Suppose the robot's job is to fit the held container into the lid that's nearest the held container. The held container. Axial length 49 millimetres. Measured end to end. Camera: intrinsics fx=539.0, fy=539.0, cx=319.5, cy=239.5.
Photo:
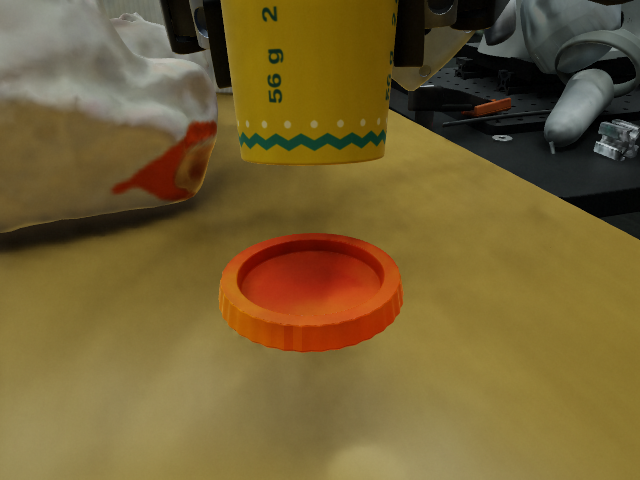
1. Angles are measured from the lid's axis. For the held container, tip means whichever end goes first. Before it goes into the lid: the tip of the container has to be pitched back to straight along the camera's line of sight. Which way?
Away from the lens
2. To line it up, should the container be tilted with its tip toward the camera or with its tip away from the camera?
Tilt it 12° with its tip away from the camera.
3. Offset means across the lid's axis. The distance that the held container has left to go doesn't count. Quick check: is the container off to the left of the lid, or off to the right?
It's off to the right.
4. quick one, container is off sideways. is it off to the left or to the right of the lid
to the right
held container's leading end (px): [313, 157]
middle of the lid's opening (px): [310, 272]
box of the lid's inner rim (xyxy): [239, 239, 383, 314]
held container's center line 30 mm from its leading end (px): [310, 25]
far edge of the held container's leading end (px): [312, 150]
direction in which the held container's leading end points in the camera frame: [0.02, 0.97, 0.26]
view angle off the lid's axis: 59°
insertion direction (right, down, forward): [0.02, 0.89, 0.46]
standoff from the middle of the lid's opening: 32.0 mm
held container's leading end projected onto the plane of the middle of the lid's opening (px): [316, 270]
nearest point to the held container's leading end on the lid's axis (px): [307, 158]
